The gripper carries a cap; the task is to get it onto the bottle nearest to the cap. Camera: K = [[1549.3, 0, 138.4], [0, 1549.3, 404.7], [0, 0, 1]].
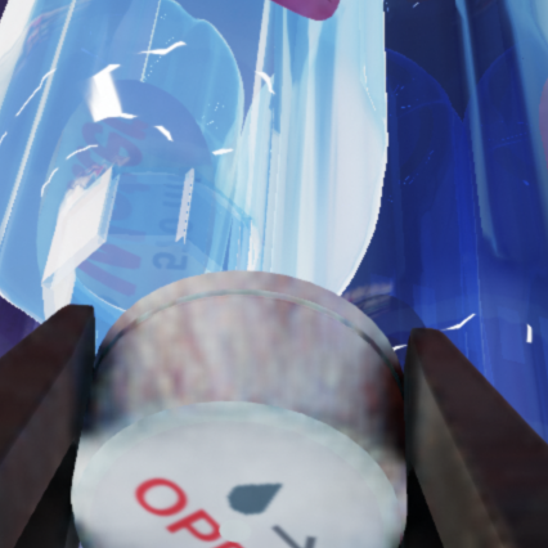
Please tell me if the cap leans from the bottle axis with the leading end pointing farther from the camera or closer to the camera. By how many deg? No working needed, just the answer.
1° closer
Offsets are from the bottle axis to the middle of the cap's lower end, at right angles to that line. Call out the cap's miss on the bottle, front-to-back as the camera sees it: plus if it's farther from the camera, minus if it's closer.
-14.4 mm
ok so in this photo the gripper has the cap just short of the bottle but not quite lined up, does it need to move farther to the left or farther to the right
farther to the left
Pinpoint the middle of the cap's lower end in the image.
(246, 395)
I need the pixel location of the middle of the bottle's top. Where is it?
(144, 320)
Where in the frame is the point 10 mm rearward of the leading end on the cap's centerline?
(241, 461)
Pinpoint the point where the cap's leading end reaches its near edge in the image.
(267, 268)
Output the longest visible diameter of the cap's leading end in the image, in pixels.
313
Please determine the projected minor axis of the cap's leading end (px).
238
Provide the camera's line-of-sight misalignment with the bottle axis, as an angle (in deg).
37
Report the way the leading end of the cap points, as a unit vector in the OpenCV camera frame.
[0.11, -0.65, 0.75]
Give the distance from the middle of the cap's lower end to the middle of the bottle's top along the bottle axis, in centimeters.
2.94
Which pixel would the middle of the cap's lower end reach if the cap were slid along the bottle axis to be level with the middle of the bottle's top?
(259, 236)
